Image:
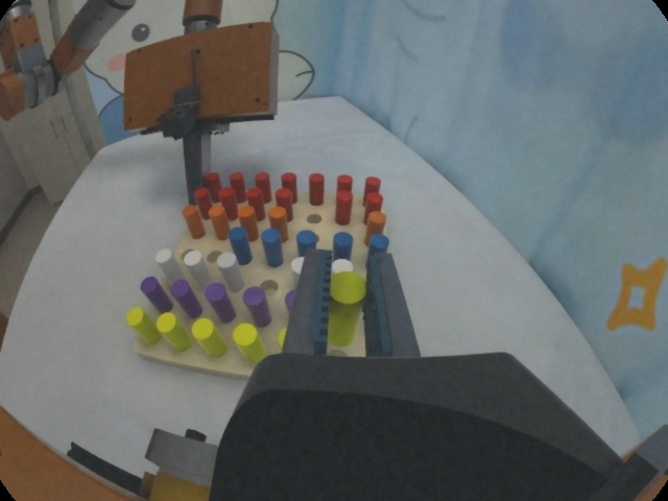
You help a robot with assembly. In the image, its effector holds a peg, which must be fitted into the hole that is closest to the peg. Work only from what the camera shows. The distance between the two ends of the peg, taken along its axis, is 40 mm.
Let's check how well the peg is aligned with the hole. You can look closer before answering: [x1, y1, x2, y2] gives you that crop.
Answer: [260, 270, 410, 420]
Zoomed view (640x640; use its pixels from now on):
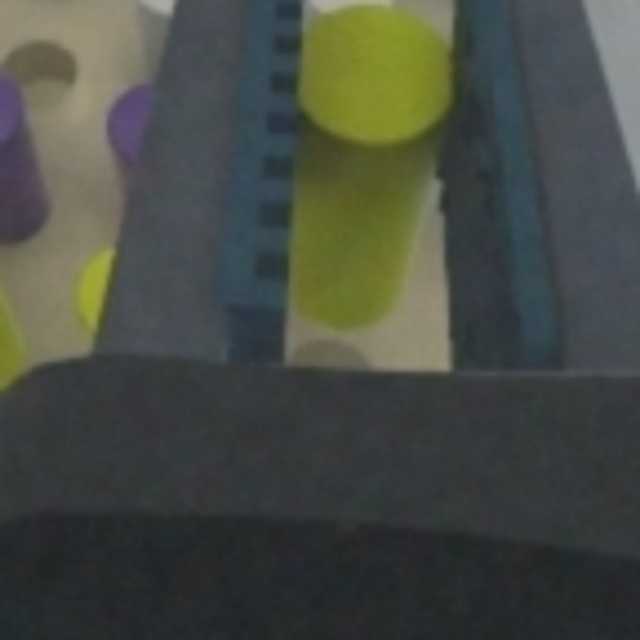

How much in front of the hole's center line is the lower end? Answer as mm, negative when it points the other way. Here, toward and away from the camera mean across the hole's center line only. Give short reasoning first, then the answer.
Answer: Lower end at [343, 273], hole at [327, 383]
Gap along the axis ≈ 47.2 mm
Pushed straight in, it lands at [324, 409]
Its miss has a component of 25.8 px toward the viewer
Scale that way ≈ 6.29 px/mm
Offset = 25.8 / 6.29 = 4.1 mm
Answer: 4.1

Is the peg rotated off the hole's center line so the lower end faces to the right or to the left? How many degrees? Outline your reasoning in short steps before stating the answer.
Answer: Lower end at [343, 273]
30 mm back along its center line: [363, 133]
If it were straight, that would be at [362, 131]
The difference has a component of 1.5 px to the right
At about 10.99 px/mm, that's 1.5 / 10.99 = 0.1 mm
Its upper end leans asin(0.1 / 30) = 0° that way
Answer: 0°

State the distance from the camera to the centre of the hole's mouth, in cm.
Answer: 18.0 cm

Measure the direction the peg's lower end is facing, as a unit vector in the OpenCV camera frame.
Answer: [-0.04, 0.67, 0.74]

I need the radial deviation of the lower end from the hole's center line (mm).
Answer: 4.1 mm
